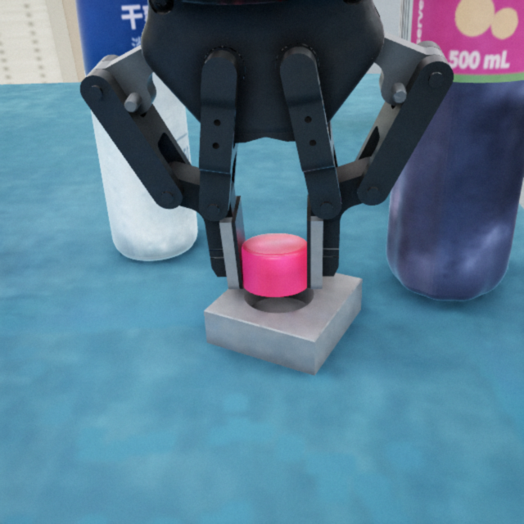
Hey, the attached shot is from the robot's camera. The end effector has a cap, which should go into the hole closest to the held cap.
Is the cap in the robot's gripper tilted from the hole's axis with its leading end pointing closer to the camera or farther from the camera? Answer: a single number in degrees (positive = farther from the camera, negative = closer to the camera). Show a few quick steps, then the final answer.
If it were straight, the cap would be seen about 59° from end-on
It's seen about 66° from end-on
Its top leans 66 - 59 = 7° farther from the camera, so its leading end points closer to the camera
=> -7
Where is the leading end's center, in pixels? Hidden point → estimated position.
[275, 282]
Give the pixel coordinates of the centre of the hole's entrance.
[278, 293]
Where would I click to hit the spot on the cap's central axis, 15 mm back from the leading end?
[275, 251]
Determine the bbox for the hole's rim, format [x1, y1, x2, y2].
[243, 276, 314, 313]
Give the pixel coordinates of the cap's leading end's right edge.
[308, 282]
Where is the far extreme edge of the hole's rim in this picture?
[278, 276]
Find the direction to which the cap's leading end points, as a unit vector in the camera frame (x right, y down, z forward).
[0.03, 0.93, 0.38]
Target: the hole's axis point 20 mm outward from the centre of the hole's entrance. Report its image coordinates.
[277, 254]
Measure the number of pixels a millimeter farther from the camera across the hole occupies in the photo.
1.2
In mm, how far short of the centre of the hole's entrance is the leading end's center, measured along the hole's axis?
4.5 mm
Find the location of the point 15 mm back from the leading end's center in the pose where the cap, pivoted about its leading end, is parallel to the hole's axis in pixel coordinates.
[275, 253]
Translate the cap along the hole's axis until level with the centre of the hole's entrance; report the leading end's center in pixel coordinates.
[276, 291]
